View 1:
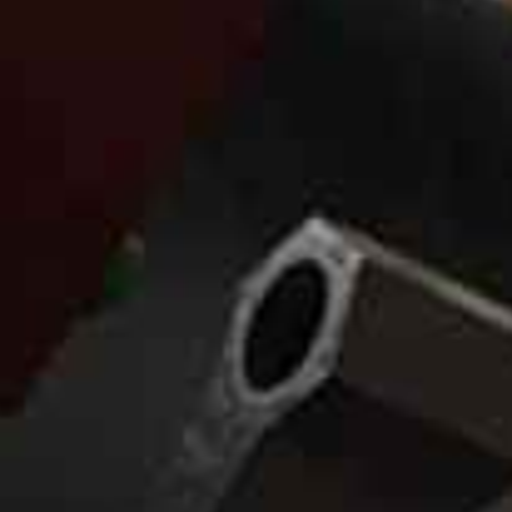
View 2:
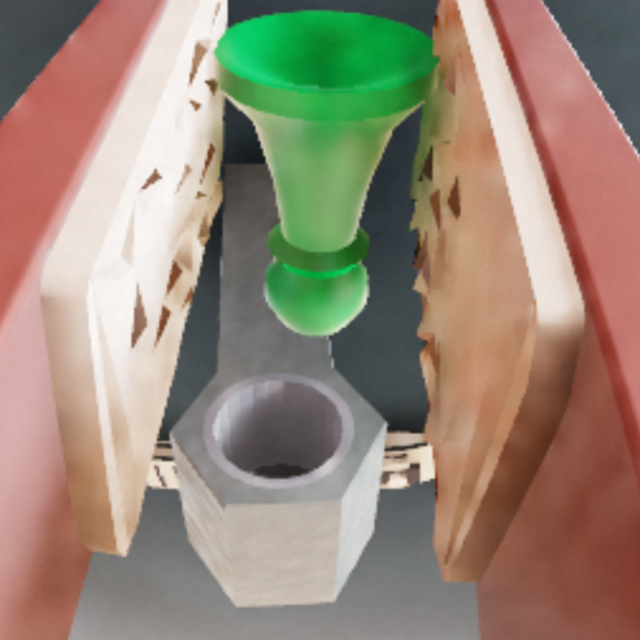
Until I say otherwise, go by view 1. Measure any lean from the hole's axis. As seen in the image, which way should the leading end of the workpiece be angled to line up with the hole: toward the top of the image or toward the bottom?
bottom

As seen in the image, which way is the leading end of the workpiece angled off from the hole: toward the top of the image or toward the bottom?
top

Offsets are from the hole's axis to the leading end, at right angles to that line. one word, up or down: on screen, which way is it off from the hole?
down

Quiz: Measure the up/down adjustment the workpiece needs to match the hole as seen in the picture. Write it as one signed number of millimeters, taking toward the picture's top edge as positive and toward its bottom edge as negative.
+2.0 mm

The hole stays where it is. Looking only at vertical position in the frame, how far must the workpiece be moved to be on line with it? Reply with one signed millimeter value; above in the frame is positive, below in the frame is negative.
+2.0 mm

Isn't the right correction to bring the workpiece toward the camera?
Yes

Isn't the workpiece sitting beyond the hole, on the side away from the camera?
Yes

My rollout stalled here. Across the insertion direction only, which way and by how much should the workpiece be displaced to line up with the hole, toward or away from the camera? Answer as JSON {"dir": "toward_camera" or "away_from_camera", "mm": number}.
{"dir": "toward_camera", "mm": 3.9}
